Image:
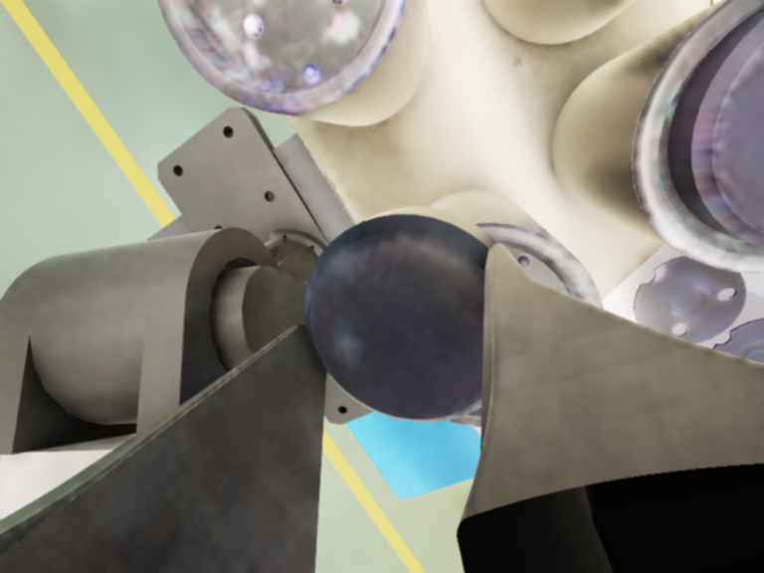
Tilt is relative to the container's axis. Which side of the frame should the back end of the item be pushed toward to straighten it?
Right
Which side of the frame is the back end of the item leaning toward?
Left
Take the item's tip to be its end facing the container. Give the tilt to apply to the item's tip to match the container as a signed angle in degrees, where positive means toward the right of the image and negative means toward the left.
-6.3°
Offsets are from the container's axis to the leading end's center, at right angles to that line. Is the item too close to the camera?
Yes.
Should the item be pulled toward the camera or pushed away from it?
pushed
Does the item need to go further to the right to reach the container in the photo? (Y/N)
Y
